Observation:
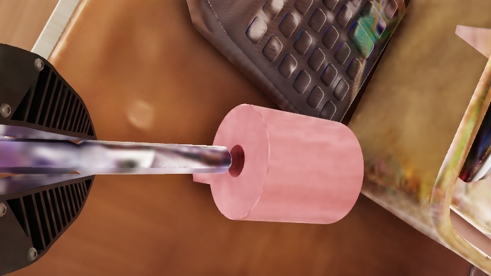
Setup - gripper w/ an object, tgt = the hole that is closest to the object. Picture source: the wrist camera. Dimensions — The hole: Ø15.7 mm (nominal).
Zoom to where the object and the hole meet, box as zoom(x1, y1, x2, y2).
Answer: zoom(100, 80, 260, 240)
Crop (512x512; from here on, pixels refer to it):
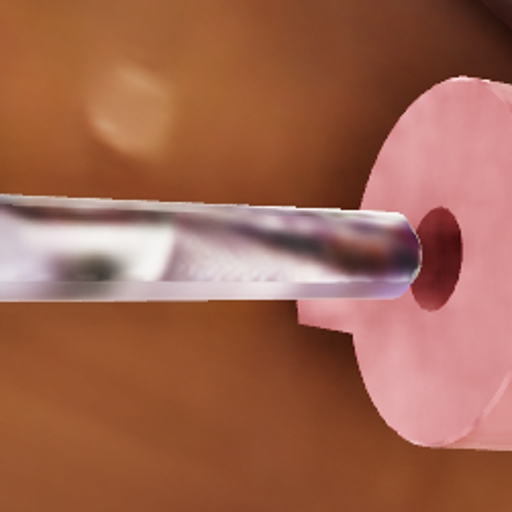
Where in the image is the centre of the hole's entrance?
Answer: (434, 259)
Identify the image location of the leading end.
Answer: (408, 255)
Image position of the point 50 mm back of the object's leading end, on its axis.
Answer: (85, 249)
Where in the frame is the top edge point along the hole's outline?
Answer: (441, 206)
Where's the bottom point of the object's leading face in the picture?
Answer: (406, 292)
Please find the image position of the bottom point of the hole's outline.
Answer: (428, 311)
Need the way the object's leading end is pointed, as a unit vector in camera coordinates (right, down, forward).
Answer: [0.84, 0.04, 0.53]
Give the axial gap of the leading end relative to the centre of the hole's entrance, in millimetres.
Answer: 2.5 mm
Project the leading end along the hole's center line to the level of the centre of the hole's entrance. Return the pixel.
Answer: (422, 257)
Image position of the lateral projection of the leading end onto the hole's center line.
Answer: (420, 257)
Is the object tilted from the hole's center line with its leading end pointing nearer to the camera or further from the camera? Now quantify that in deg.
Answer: further, 1°
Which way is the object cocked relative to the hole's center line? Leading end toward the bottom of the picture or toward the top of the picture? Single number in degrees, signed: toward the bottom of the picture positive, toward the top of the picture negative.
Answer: -5
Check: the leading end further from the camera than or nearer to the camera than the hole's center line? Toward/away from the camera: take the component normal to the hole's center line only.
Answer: further
